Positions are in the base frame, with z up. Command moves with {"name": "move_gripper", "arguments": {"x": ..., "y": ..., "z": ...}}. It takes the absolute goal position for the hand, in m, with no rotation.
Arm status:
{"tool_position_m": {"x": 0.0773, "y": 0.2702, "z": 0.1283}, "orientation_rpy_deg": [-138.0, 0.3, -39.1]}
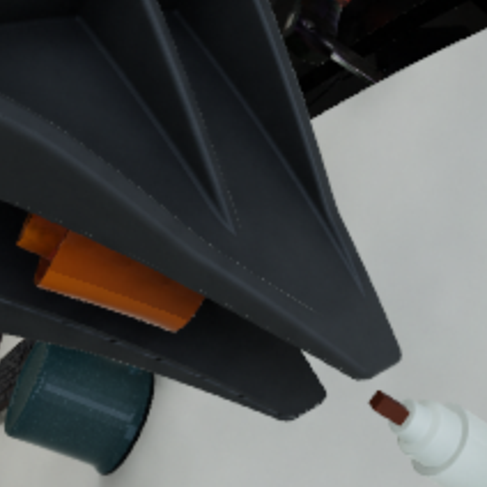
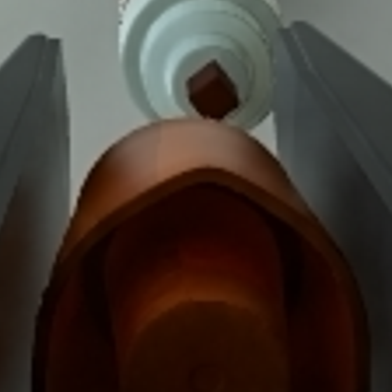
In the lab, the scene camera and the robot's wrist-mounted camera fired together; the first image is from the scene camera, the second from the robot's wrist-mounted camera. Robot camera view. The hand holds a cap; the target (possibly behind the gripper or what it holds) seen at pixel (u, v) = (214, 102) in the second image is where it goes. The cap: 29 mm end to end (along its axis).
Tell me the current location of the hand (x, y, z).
{"x": 0.0773, "y": 0.2702, "z": 0.1283}
